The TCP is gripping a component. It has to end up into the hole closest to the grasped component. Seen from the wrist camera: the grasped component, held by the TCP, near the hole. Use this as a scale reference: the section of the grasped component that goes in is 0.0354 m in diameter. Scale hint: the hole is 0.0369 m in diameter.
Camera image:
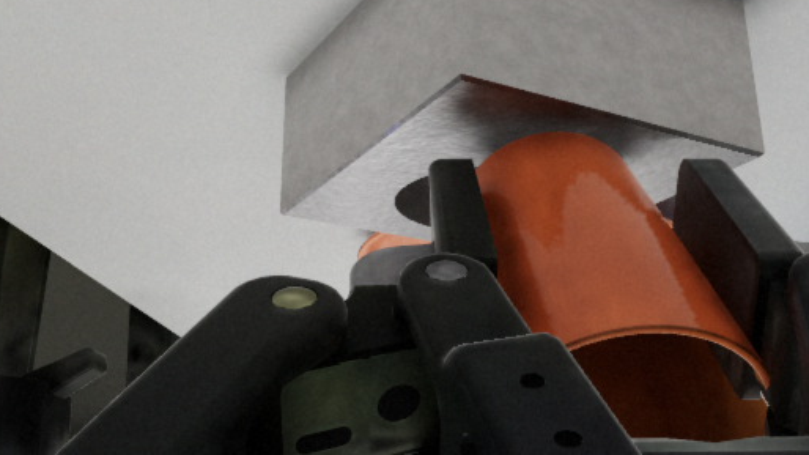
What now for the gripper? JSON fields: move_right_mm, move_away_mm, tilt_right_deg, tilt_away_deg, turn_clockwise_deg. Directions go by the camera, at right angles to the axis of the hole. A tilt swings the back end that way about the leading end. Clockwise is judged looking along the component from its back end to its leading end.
{"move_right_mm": -10.7, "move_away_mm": 23.1, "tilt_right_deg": -9, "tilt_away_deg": 32, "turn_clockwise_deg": 0}
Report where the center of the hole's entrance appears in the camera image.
[487, 201]
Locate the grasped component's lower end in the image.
[545, 202]
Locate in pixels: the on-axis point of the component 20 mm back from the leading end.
[571, 278]
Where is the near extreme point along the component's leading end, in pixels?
[535, 131]
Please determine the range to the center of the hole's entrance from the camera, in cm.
21.0 cm
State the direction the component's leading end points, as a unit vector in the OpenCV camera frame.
[-0.08, -0.57, 0.82]
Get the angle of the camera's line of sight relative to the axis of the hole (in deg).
69.5
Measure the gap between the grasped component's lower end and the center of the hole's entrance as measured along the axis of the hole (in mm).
9.2
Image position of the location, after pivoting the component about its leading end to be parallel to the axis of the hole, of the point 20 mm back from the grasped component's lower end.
[551, 315]
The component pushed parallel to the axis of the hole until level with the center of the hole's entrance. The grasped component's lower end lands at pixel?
[542, 153]
